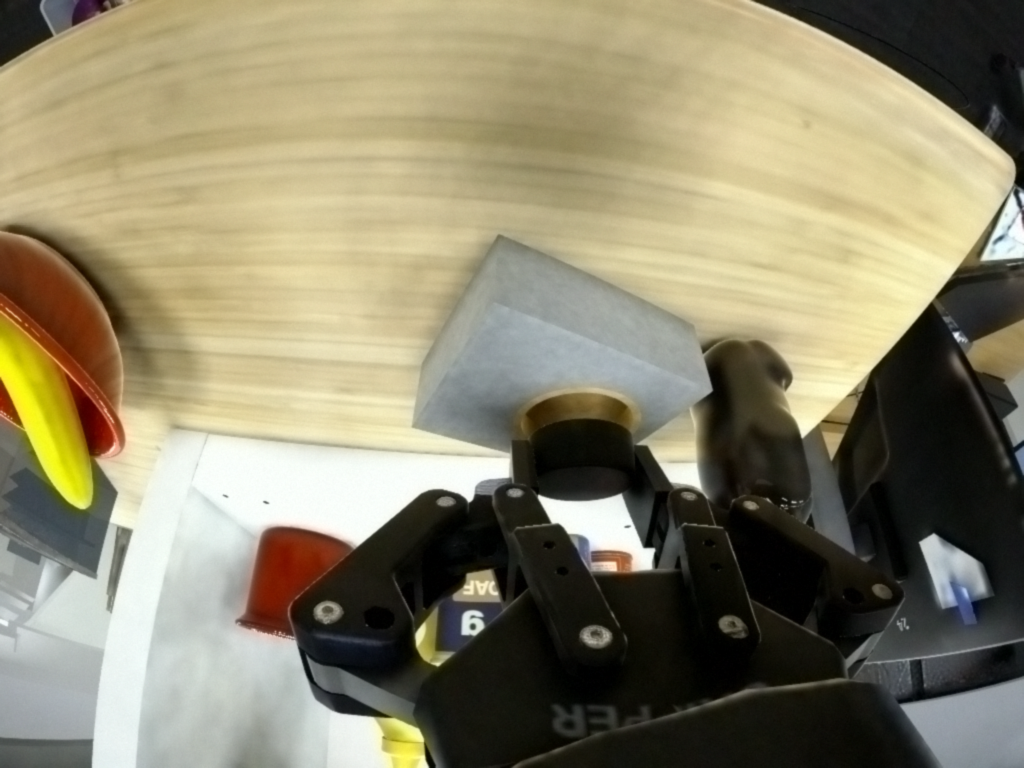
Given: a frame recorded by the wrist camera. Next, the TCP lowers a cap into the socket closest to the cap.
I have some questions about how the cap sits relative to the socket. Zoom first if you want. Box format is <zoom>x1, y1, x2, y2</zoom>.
<zoom>470, 310, 720, 560</zoom>
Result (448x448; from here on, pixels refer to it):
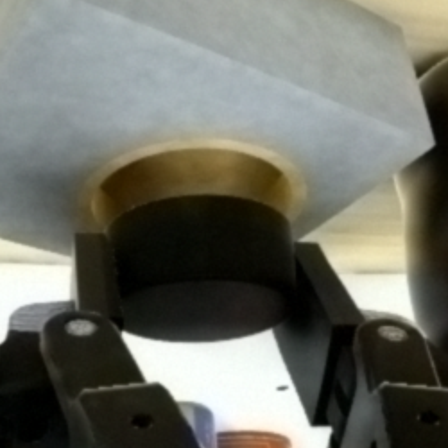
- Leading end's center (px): (197, 238)
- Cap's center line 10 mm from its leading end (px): (199, 283)

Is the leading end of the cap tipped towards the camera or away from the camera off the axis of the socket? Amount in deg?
3 degrees towards

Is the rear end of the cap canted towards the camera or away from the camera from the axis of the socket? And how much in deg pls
3 degrees away
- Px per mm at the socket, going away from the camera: 2.3
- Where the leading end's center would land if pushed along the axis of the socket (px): (194, 190)
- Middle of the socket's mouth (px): (192, 205)

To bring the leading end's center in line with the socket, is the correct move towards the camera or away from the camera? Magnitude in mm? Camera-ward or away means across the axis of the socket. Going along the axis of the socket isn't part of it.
6.2 mm away
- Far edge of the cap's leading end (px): (199, 274)
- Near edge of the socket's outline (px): (188, 148)
